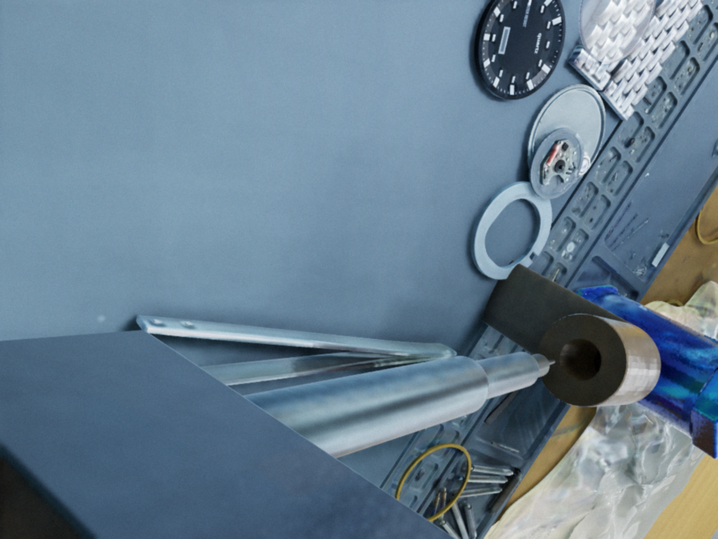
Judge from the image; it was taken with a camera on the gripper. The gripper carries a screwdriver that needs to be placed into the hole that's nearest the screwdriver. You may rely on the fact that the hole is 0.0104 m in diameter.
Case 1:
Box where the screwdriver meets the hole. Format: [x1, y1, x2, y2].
[490, 300, 650, 460]
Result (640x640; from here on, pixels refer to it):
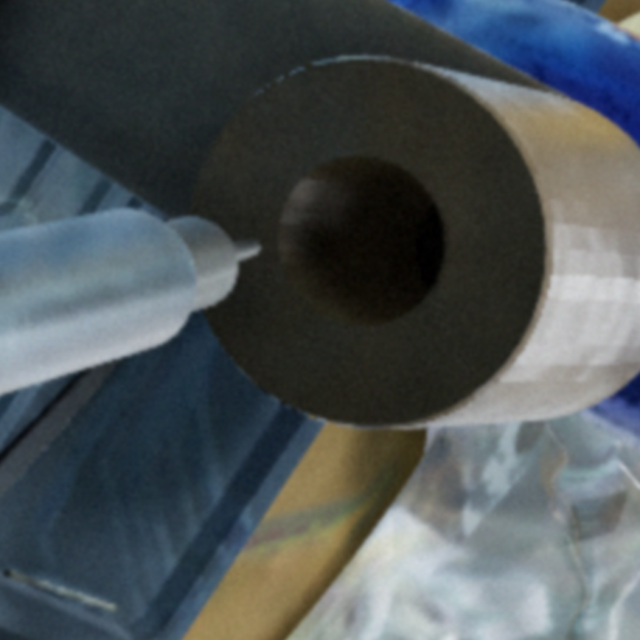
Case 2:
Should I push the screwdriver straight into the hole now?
No. Tilt the screwdriver's tail end 6.9° up in the image, pivoting on its leading end. Shift the screwdriver 0.0039 m closer to the camera. Then push it straight in.
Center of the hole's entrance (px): (360, 240)
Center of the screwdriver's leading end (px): (252, 247)
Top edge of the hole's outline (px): (363, 155)
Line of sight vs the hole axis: 20.3°
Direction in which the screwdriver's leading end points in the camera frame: [0.59, 0.01, 0.81]
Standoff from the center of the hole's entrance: 0.0072 m
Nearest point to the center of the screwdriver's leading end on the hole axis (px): (315, 236)
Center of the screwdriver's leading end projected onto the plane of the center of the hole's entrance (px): (298, 250)
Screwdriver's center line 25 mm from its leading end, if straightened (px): (68, 233)
